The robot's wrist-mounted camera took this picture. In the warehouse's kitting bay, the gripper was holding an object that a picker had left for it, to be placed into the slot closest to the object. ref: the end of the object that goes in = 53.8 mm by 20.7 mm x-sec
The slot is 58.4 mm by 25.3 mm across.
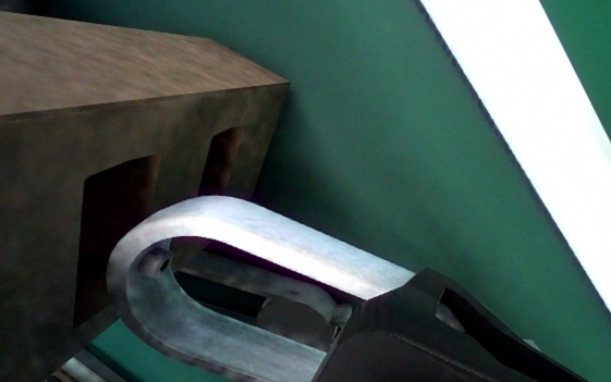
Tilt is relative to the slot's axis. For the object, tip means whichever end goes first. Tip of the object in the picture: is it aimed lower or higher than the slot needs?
lower

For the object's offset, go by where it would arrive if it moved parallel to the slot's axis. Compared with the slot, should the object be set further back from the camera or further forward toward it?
Further back

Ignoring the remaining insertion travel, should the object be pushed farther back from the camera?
Yes.

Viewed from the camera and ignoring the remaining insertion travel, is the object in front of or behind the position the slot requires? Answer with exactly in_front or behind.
in_front

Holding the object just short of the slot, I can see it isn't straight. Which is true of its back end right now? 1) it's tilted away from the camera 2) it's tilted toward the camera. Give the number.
1

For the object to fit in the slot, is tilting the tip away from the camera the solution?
Yes

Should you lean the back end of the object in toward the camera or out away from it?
toward

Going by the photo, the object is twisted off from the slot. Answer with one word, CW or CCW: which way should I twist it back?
CCW

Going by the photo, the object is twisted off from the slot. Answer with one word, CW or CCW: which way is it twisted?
CW
